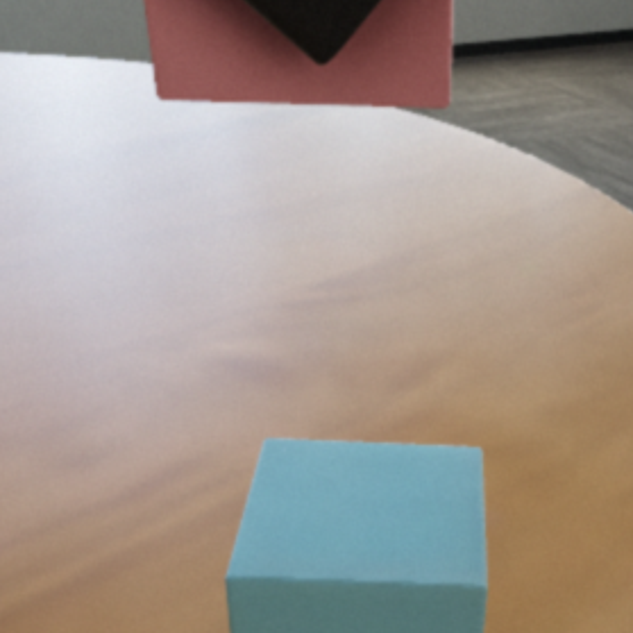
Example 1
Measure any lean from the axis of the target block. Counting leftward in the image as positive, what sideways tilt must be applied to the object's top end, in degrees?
-2°
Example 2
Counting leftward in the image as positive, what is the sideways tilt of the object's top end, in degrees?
2°
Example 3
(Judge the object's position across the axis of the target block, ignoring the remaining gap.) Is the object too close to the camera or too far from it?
Too far
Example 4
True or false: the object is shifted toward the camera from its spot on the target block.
False
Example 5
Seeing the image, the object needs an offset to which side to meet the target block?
The right
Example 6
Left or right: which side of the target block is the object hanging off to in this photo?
left
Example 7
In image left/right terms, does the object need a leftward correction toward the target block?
No
